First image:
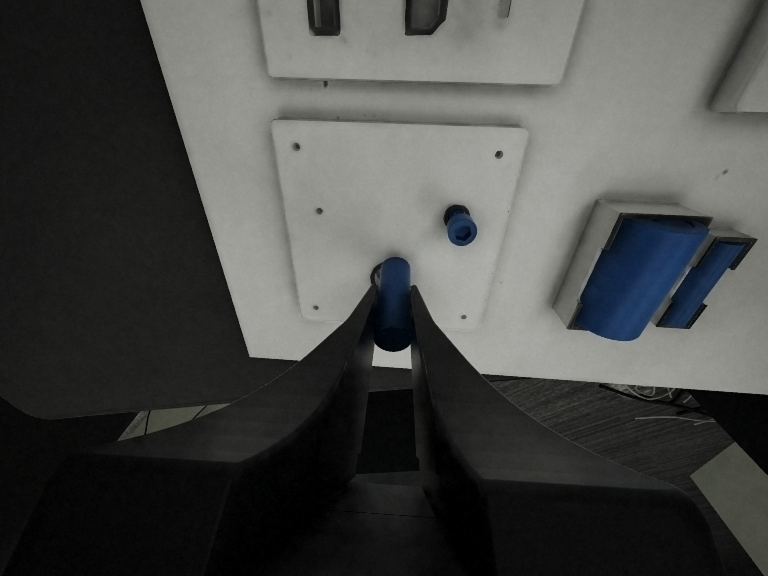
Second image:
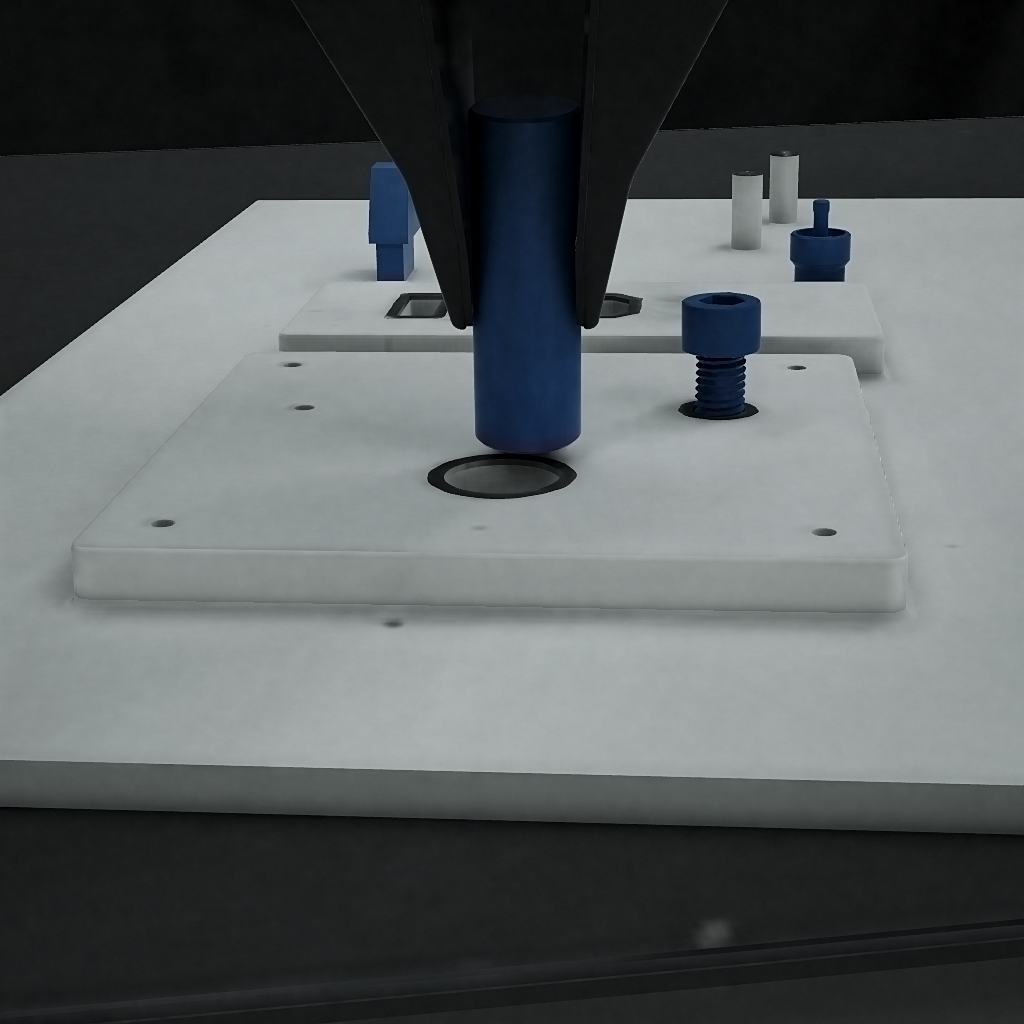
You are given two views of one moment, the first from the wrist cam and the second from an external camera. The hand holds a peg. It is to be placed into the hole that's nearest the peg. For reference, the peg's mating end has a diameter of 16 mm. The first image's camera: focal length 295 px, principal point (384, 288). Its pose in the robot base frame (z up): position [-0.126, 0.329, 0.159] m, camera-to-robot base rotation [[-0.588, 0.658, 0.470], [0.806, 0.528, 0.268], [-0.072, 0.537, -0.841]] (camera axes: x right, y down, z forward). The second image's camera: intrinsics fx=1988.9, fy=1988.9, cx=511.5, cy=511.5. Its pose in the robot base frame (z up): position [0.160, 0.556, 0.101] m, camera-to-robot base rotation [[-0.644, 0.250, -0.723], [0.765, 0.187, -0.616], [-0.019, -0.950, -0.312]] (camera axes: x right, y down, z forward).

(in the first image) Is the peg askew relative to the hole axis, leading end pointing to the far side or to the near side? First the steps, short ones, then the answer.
Leading end at (395, 268)
30 mm back along its center line: (393, 306)
If it were straight, that would be at (393, 300)
The difference has a component of 6.0 px to the far side
At about 1.78 px/mm, that's 6.0 / 1.78 = 3.4 mm
Its tail end leans asin(3.4 / 30) = 7° that way, so its leading end points to the near side
Answer: Near side

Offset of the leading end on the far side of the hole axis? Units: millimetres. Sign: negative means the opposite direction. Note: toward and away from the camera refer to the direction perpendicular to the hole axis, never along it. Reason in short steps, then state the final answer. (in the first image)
The first image: leading end at (395, 268), hole at (389, 279)
The second image: leading end at (528, 434), hole at (502, 475)
Let g be the gap along the axis, d the offset away from the first image's camera, and s the offset to the right in the first image
s ≈ 2.8 mm
In the first image it looks -6.0 mm out along the axis: 0.51 g + 0.86 d - 0.01 s = -6.0
In the second image it looks 6.1 mm out along the axis: 0.96 g - 0.29 d - 0.04 s = 6.1
Solving: g = 3.7 mm, d = -9.1 mm
Answer: -9.1

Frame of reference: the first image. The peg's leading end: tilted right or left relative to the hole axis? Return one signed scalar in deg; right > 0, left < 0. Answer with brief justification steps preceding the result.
Leading end at (395, 268)
30 mm back along its center line: (393, 306)
If it were straight, that would be at (393, 300)
The difference has a component of 0.7 px right
At about 2.19 px/mm, that's 0.7 / 2.19 = 0.3 mm
Its tail end leans asin(0.3 / 30) = 1° that way, so its leading end points left
Answer: -1
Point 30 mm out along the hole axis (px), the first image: (386, 311)
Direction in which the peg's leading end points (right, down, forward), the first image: [0.07, -0.63, 0.77]
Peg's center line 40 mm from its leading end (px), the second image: (522, 174)
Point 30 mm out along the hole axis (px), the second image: (497, 274)
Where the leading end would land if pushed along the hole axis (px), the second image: (528, 458)
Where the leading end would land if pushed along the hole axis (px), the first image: (395, 265)

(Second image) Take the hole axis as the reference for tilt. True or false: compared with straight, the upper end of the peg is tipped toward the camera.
True

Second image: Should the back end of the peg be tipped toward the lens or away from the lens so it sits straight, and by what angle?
Away from the lens, 6°
